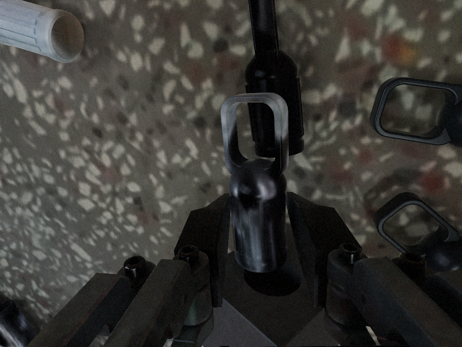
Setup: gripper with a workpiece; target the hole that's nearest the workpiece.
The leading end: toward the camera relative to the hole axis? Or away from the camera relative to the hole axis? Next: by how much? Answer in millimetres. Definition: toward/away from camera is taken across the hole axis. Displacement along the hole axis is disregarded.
10 mm away

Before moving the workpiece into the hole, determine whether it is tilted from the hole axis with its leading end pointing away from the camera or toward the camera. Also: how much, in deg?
1 degree away

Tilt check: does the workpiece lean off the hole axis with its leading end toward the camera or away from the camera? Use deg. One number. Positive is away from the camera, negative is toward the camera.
1

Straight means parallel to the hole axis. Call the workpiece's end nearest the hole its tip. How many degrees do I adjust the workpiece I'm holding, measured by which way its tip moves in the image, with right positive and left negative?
-5°
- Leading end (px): (261, 255)
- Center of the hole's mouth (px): (272, 274)
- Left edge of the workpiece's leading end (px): (235, 254)
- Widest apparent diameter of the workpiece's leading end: 53 px
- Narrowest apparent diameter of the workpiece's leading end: 33 px
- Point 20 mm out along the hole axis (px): (275, 239)
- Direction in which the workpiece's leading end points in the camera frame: [0.08, 0.94, 0.35]
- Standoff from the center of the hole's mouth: 3 mm
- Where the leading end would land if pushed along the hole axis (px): (260, 260)
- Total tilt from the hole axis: 5 degrees
